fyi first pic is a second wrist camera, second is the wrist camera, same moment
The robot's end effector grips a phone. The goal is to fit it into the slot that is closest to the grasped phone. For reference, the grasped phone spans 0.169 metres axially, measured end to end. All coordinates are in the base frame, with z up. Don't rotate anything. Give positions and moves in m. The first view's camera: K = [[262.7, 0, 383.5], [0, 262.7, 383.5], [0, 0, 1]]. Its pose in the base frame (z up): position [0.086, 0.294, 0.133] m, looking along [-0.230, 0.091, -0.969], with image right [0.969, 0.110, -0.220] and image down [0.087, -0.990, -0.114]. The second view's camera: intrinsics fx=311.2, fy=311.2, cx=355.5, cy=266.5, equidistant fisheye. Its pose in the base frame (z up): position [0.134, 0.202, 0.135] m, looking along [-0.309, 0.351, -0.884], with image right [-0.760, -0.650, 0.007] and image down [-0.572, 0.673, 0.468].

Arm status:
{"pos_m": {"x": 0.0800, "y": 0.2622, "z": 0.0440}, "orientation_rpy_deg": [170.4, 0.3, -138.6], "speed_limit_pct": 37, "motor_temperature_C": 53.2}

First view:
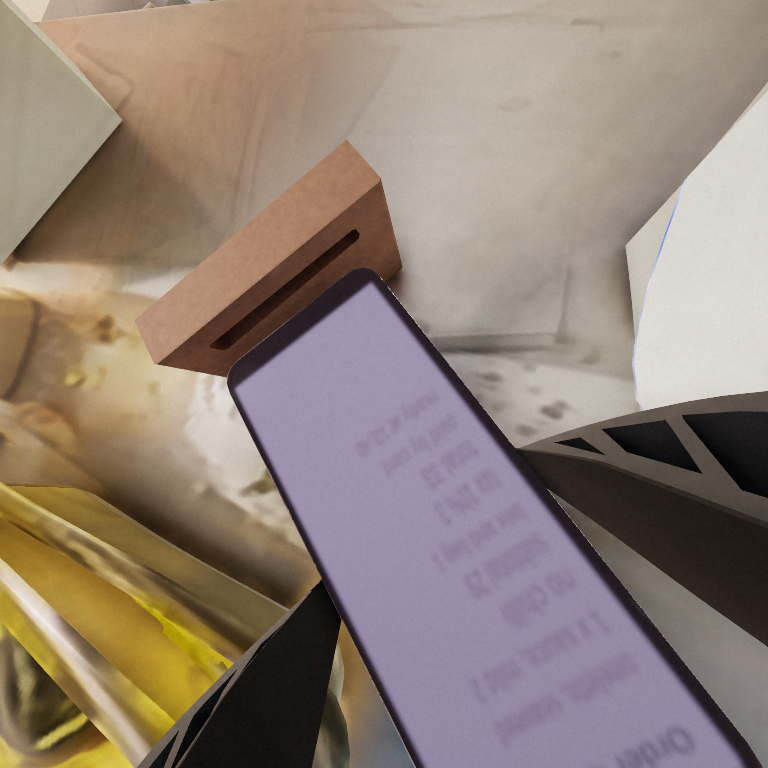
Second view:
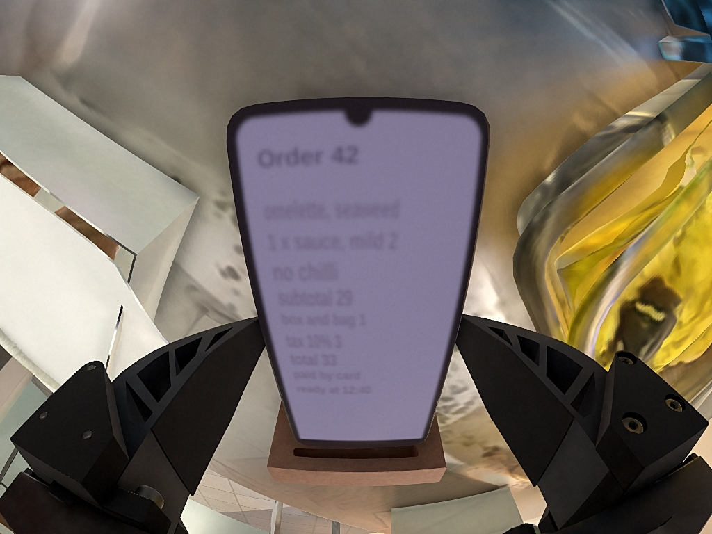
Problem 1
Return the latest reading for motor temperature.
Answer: 53.2 C
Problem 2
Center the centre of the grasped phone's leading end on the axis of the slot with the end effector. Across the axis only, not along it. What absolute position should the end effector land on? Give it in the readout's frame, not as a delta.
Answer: {"x": 0.0822, "y": 0.2642, "z": 0.0435}
